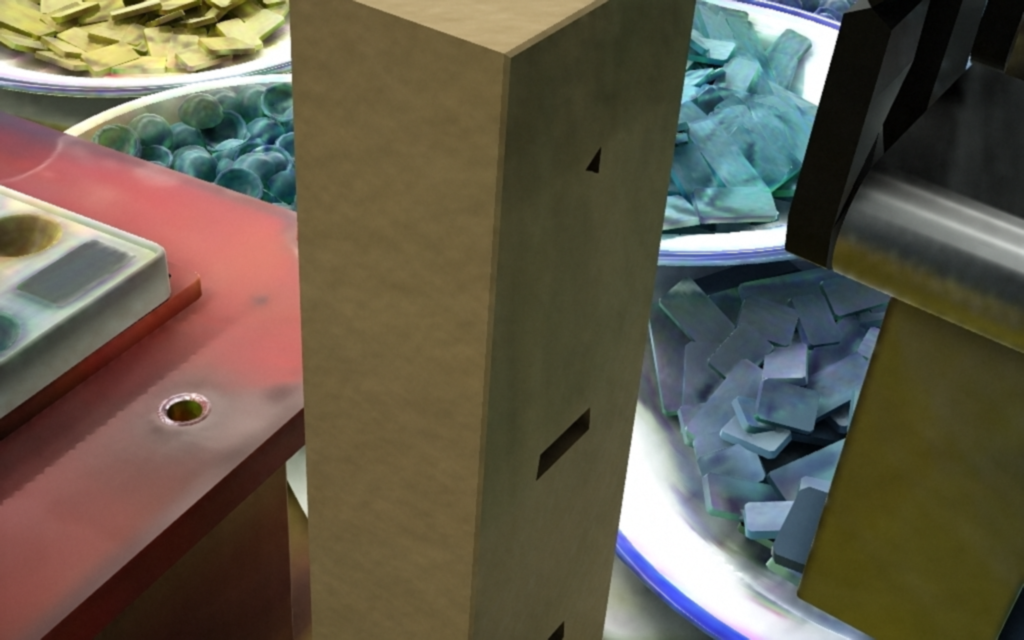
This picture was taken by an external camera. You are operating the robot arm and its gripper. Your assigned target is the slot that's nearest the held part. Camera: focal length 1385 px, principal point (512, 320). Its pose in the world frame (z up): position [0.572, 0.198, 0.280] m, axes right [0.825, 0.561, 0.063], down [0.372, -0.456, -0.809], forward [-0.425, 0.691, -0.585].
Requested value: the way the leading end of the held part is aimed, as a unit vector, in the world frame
[-0.99, -0.01, -0.12]
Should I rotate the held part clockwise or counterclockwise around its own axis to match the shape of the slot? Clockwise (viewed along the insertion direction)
clockwise
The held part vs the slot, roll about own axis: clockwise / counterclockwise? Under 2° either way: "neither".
counterclockwise
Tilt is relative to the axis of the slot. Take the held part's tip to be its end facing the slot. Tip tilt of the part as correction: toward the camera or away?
As correction, the tip should be tilted 5° toward the camera.
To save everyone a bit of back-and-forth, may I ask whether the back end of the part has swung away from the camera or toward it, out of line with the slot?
Toward
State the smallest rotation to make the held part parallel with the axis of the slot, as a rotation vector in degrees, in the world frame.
[0, 7, 0]
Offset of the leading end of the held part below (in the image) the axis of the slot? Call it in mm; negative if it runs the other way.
-4
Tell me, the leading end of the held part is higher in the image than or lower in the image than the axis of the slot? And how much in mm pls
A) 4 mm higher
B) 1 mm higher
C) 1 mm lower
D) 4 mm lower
A
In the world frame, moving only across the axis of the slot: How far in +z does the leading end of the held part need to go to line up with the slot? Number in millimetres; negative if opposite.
0
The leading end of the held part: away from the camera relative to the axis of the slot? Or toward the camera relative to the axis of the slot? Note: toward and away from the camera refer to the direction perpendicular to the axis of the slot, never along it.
away
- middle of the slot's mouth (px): (564, 442)
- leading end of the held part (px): (784, 520)
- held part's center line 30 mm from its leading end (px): (1003, 600)
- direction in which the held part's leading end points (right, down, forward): [-0.83, -0.27, 0.49]
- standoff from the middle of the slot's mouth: 33 mm
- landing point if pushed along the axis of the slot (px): (582, 424)
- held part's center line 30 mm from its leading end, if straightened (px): (997, 621)
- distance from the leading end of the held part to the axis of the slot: 5 mm
